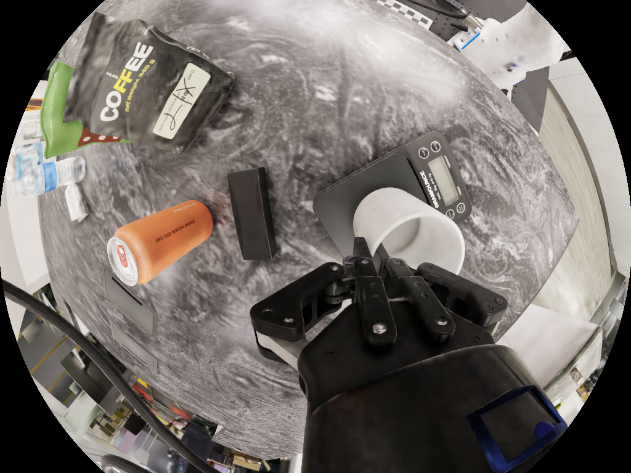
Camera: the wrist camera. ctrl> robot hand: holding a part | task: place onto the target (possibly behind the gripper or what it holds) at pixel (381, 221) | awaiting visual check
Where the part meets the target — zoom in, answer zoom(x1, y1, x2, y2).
zoom(260, 50, 510, 300)
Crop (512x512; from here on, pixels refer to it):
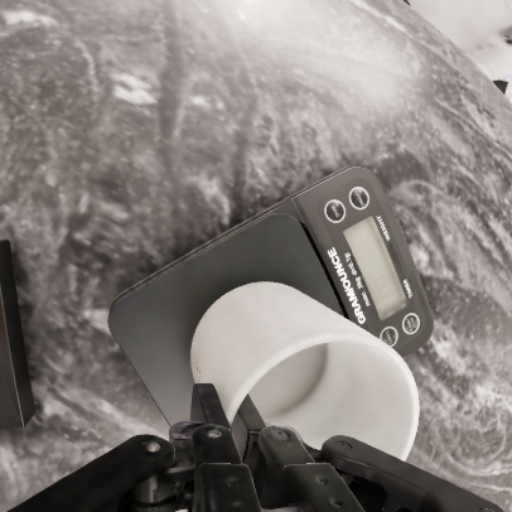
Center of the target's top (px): (247, 351)
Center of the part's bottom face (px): (261, 353)
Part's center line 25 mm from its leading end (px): (274, 369)
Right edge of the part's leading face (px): (326, 355)
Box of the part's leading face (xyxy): [190, 281, 327, 417]
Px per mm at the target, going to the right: 1.6
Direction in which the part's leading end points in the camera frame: [0.05, -0.39, 0.92]
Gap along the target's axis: 18 mm
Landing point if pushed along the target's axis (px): (254, 344)
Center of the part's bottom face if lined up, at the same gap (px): (253, 360)
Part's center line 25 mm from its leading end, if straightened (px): (272, 366)
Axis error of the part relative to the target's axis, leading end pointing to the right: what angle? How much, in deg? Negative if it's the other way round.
-2
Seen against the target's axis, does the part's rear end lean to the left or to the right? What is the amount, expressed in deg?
2° right
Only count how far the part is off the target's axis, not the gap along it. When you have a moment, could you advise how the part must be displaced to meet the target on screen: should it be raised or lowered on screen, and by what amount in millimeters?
Lowered, 4 mm
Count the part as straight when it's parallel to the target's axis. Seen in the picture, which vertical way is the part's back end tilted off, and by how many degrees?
Down, 3°
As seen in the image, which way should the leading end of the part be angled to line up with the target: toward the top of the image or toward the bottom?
bottom
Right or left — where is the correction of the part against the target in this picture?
Left
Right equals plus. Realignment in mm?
-4 mm
